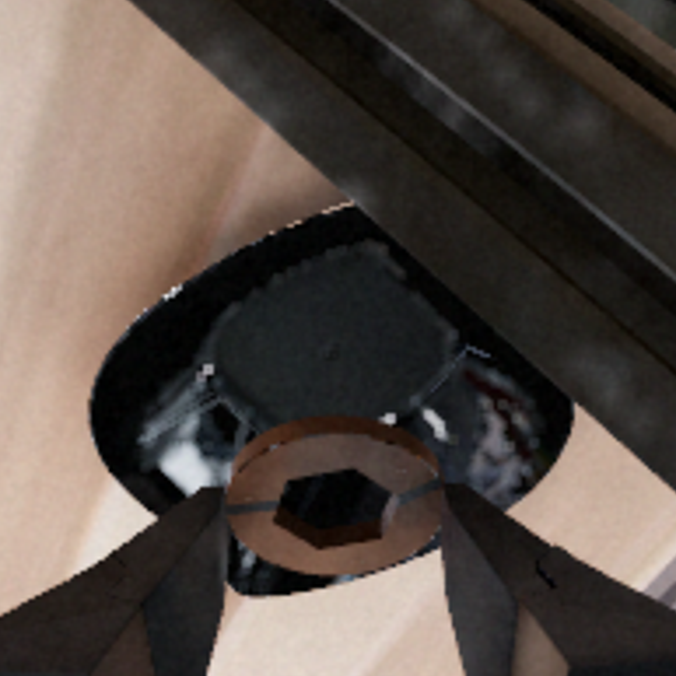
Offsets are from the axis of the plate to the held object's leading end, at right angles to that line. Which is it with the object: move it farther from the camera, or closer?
Move it farther from the camera, 7.8 mm.
